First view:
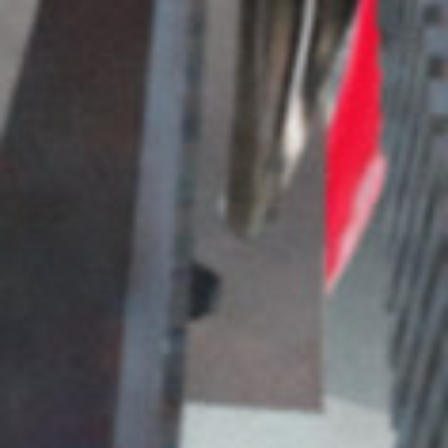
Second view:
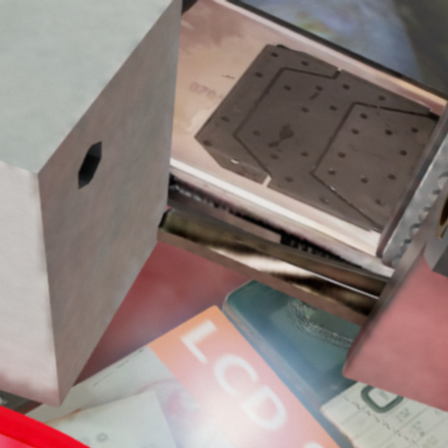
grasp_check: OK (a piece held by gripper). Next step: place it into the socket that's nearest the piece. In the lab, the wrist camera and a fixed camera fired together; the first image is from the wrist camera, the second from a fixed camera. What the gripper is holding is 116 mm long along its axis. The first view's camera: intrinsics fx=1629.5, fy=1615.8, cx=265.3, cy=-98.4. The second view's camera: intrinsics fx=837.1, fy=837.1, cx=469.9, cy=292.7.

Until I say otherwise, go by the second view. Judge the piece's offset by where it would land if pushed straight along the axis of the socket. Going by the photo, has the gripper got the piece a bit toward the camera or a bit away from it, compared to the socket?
A bit toward the camera, 2 mm.

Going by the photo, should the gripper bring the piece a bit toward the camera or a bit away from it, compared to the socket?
A bit away from the camera, 2 mm.

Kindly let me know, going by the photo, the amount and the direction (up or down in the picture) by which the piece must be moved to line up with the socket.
Up, 5 mm

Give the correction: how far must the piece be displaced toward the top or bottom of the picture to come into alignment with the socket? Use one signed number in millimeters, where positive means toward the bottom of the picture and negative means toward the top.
-5 mm

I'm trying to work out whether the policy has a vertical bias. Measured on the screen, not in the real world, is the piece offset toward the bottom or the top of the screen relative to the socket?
Bottom
